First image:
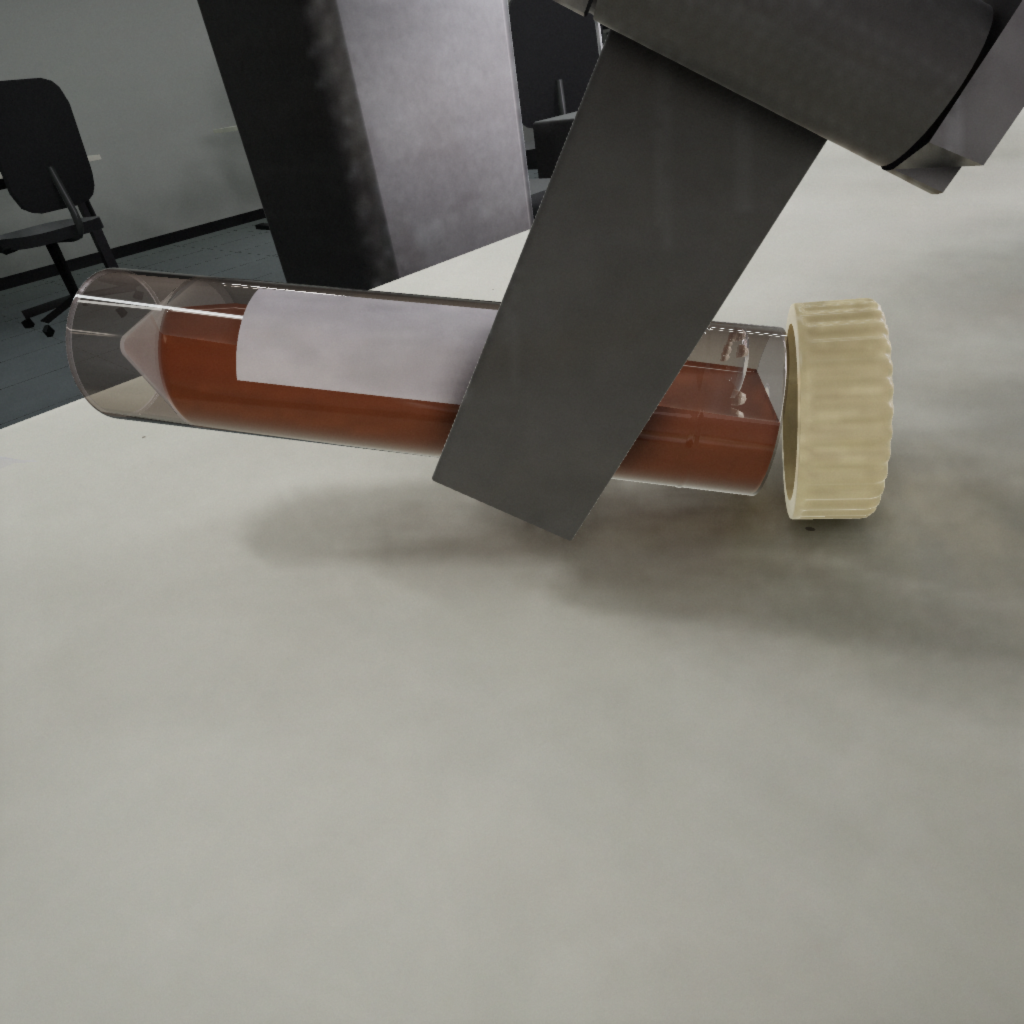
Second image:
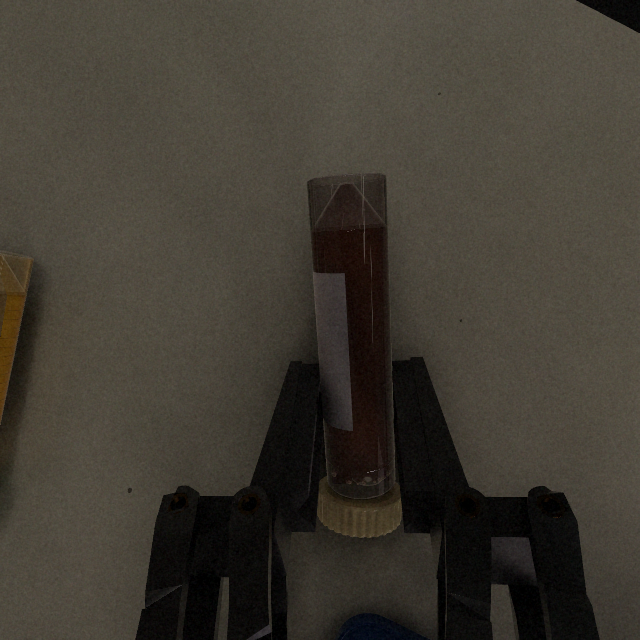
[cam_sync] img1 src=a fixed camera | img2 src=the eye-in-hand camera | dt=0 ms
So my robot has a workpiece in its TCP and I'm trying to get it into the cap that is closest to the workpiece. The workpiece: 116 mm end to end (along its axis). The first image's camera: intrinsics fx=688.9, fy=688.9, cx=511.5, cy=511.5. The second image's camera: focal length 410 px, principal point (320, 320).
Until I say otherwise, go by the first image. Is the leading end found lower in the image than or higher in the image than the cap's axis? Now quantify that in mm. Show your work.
Leading end at (764, 413), cap at (790, 413)
Gap along the axis ≈ 3.8 mm
Pushed straight in, it lands at (789, 412)
Its miss has a component of 1.1 px toward the top of the picture
Scale that way ≈ 6.22 px/mm
Offset = 1.1 / 6.22 = 0.2 mm
Answer: Higher, 0.2 mm
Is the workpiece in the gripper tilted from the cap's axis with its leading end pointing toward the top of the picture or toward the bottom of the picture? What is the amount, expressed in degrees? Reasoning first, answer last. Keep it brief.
Leading end at (764, 413)
50 mm back along its center line: (467, 379)
If it were straight, that would be at (478, 424)
The difference has a component of 43.3 px toward the top of the picture
At about 5.64 px/mm, that's 43.3 / 5.64 = 7.7 mm
Its back end leans asin(7.7 / 50) = 9° that way, so its leading end points toward the bottom of the picture
Answer: Down, 9°
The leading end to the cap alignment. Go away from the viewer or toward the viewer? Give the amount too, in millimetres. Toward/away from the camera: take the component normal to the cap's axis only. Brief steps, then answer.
The first image: leading end at (764, 413), cap at (790, 413)
The second image: leading end at (361, 478), cap at (359, 487)
Let g be the gap along the axis, d the offset away from the first image's camera, and s the offset downward in the first image
s ≈ -0.2 mm
In the first image it looks 3.9 mm out along the axis: 1.0 g + 0.08 d = 3.9
In the second image it looks 0.5 mm across the axis (right is positive): 0.89 d - 0.45 s = 0.5
Solving: g = 3.9 mm, d = 0.5 mm
Answer: Toward, 0.5 mm
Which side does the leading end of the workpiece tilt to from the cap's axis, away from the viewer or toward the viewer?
Away
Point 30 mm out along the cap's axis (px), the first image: (605, 420)
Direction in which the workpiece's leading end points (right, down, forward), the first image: [0.98, 0.13, -0.12]
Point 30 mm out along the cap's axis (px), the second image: (361, 414)
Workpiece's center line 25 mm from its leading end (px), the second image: (358, 421)
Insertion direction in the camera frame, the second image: [-0.03, 1.00, 0.04]
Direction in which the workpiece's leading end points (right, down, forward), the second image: [0.07, 0.97, 0.23]
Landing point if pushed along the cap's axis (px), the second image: (360, 487)
